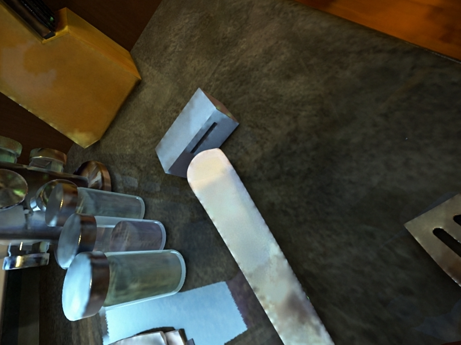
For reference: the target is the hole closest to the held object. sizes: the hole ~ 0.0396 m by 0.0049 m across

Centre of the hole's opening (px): (203, 138)
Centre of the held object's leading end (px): (198, 154)
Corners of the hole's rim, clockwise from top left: (214, 121), (217, 123), (193, 154), (189, 152)
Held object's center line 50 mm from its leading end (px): (223, 196)
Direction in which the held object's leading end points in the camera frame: [-0.46, -0.68, 0.58]
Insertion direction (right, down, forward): [-0.47, -0.69, 0.56]
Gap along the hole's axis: 19 mm
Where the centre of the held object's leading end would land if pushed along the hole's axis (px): (191, 141)

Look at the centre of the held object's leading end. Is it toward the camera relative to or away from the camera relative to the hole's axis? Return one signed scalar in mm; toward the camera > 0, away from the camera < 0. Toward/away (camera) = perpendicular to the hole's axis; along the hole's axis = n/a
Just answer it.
5

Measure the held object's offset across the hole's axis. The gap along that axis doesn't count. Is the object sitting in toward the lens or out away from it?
in

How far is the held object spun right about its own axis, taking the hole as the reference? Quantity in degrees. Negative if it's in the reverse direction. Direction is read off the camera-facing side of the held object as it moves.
21

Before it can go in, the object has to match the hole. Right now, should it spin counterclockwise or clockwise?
counterclockwise
